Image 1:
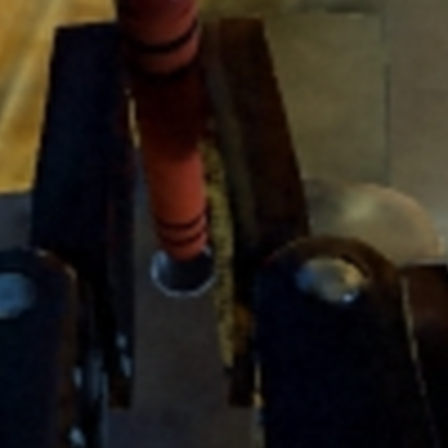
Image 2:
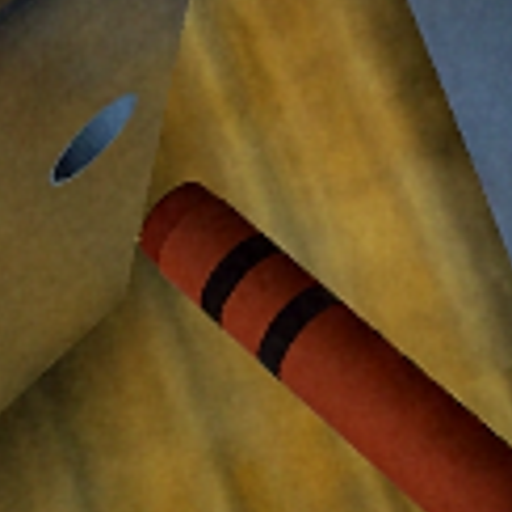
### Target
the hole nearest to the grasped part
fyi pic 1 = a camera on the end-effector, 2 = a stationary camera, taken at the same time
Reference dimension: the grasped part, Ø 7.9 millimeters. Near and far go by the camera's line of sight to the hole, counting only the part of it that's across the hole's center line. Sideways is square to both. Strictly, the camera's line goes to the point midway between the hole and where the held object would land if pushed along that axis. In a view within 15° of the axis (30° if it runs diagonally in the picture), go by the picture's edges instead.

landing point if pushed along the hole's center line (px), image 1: (185, 269)
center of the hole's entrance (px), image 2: (93, 139)
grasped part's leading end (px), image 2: (169, 215)
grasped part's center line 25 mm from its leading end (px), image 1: (174, 175)
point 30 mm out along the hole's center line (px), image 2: (358, 397)
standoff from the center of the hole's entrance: 9.1 mm
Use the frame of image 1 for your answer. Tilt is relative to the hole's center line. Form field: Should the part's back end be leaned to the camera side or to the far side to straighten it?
The back end should be leaned 15° to the far side.
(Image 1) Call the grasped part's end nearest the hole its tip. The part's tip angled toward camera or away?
away
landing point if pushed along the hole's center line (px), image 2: (91, 140)
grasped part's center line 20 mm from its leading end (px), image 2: (345, 371)
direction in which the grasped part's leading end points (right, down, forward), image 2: [-0.64, -0.51, 0.57]
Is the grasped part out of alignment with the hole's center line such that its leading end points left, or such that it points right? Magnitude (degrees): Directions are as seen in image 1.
0 deg
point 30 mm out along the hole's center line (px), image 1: (170, 151)
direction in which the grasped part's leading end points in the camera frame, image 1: [0.13, 0.30, 0.94]
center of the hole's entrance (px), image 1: (183, 268)
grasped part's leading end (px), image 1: (181, 237)
